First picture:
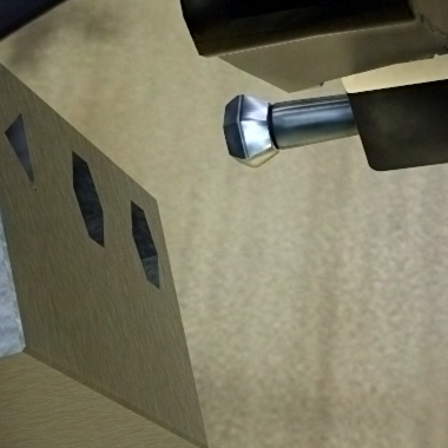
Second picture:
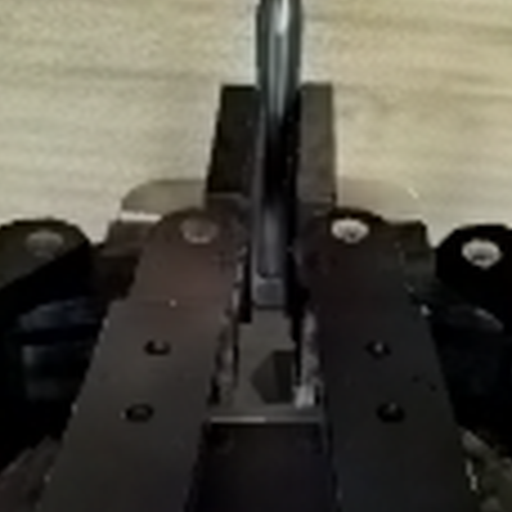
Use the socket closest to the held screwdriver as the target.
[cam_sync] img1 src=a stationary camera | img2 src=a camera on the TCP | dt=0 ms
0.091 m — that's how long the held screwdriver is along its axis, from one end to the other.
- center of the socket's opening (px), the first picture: (88, 199)
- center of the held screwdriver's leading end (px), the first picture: (229, 134)
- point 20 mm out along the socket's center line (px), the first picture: (204, 167)
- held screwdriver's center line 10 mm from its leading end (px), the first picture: (290, 124)
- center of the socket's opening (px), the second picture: (289, 375)
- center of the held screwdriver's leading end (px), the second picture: (271, 298)
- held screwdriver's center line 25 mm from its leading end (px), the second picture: (274, 188)
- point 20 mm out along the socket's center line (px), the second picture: (277, 302)
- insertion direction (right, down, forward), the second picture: [0.08, 0.85, 0.51]
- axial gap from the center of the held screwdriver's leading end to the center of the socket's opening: 26 mm
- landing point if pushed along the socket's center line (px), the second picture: (287, 395)
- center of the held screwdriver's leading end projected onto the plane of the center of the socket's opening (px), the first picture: (76, 177)
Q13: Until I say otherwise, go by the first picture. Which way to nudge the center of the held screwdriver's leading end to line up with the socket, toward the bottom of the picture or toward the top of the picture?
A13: down
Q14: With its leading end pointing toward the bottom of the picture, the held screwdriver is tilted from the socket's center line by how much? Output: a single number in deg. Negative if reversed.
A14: -6
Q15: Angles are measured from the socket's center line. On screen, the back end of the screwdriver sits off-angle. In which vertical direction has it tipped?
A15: Down
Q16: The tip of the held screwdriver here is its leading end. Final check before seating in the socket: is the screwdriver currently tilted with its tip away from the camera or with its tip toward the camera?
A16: It is tilted with its tip 5° away from the camera.
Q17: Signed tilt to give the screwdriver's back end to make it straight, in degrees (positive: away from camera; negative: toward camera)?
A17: +5°
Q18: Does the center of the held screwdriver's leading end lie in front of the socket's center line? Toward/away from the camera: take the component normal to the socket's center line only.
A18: yes
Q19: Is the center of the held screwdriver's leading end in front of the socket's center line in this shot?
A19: yes
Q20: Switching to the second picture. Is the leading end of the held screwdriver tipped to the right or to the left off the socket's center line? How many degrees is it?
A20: 8° left
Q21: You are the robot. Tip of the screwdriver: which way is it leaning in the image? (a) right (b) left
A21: b
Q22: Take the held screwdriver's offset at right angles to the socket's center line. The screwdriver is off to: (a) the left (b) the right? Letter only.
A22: a
